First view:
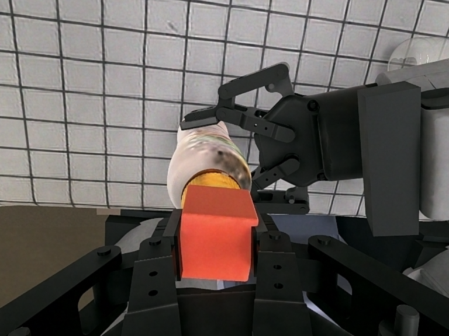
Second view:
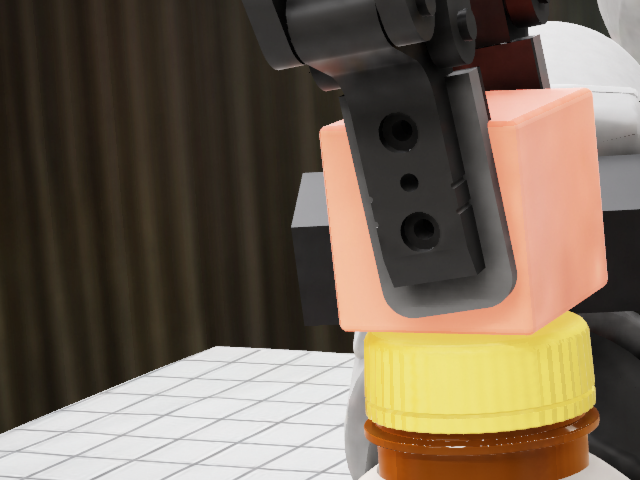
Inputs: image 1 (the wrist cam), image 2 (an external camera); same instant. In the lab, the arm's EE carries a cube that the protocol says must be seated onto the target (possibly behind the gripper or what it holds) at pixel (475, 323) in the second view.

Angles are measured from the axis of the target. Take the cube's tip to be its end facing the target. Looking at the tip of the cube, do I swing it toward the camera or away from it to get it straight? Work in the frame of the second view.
Toward
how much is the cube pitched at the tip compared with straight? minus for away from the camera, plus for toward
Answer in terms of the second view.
-2.9°
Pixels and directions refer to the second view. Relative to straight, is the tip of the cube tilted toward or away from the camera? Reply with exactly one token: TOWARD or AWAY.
AWAY
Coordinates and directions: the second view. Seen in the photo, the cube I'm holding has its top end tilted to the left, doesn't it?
Yes
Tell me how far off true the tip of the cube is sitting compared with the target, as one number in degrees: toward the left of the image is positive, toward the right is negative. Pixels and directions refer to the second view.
-1.9°
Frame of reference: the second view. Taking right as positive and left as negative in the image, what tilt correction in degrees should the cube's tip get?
-1.9°
